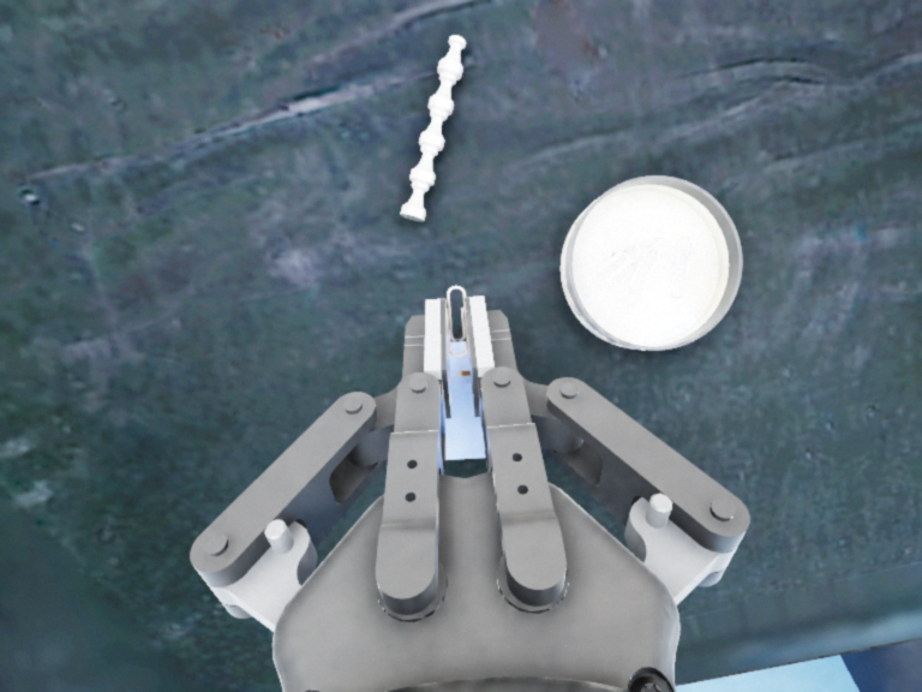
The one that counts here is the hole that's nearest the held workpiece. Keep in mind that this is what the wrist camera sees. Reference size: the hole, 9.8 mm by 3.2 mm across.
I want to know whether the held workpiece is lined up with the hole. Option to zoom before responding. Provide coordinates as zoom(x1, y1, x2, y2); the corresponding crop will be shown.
zoom(410, 260, 540, 390)
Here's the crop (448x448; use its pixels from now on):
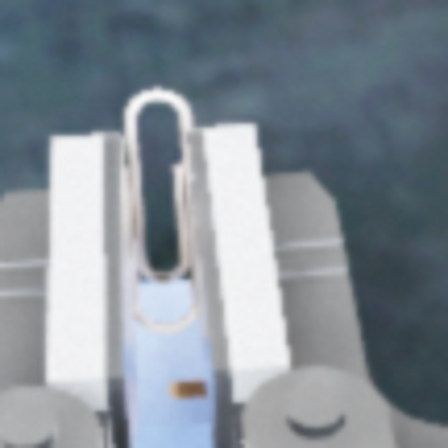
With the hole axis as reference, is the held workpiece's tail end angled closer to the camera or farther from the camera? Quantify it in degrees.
Farther, 1°
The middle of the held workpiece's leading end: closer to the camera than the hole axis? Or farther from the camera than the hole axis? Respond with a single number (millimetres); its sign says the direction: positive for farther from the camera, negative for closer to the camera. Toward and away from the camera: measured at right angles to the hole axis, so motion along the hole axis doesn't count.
-0.2
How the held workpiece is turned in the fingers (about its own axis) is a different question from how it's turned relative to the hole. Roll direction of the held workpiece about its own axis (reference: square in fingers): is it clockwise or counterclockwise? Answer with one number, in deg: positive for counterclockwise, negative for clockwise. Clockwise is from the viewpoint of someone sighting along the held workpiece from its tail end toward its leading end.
0
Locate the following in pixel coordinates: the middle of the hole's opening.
[217, 387]
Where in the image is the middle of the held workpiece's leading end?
[168, 333]
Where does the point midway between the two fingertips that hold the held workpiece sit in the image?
[161, 245]
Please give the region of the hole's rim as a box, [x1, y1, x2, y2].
[171, 377, 264, 398]
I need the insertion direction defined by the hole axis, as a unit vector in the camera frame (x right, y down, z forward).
[0.04, 0.86, 0.51]
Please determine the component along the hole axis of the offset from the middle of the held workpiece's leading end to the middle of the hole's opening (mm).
7.4 mm
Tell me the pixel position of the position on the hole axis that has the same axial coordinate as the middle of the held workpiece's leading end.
[215, 330]
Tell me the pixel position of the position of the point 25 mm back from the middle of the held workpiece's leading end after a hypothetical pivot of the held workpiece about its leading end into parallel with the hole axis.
[157, 121]
